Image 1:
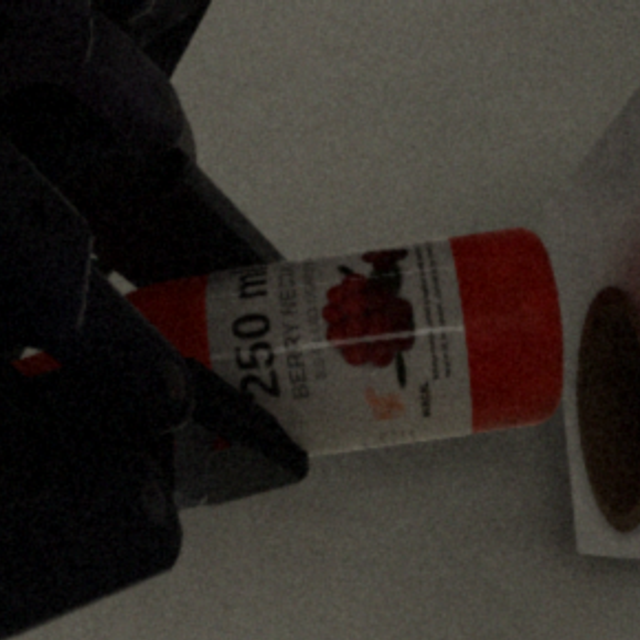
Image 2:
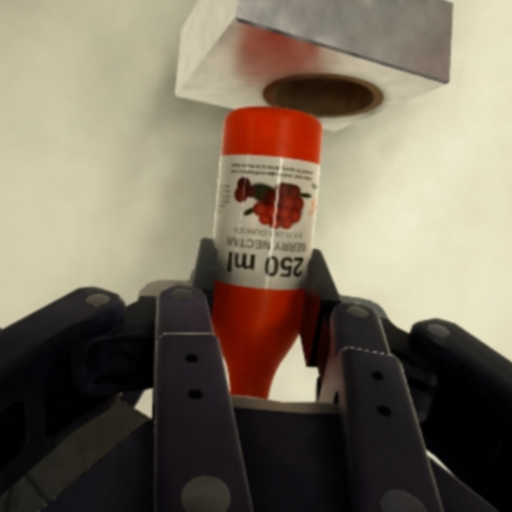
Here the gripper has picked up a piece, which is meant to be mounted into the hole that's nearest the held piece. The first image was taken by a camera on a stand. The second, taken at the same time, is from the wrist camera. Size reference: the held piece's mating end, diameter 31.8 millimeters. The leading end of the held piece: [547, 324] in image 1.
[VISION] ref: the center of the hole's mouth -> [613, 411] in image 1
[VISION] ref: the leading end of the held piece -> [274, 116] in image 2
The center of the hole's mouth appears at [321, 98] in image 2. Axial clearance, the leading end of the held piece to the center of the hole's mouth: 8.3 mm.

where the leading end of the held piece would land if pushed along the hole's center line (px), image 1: [598, 320]
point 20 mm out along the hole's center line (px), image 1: [489, 422]
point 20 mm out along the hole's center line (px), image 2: [317, 158]
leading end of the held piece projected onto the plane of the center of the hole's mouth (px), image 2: [276, 90]
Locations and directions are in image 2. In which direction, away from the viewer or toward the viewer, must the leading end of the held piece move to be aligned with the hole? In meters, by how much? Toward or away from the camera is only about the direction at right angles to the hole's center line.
0.004 m away
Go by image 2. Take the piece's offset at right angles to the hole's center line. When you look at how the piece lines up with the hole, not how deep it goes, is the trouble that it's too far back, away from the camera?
No
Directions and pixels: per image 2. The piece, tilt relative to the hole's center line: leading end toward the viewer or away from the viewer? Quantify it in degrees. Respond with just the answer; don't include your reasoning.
6 degrees toward
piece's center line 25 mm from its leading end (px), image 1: [395, 346]
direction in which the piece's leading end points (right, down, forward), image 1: [0.99, -0.13, -0.07]
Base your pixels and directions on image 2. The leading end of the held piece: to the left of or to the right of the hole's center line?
left
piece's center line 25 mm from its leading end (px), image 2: [267, 193]
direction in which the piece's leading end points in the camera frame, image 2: [0.09, -1.00, -0.03]
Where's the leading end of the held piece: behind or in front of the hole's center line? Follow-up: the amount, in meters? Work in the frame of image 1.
0.005 m behind
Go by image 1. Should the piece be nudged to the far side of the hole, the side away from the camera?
No
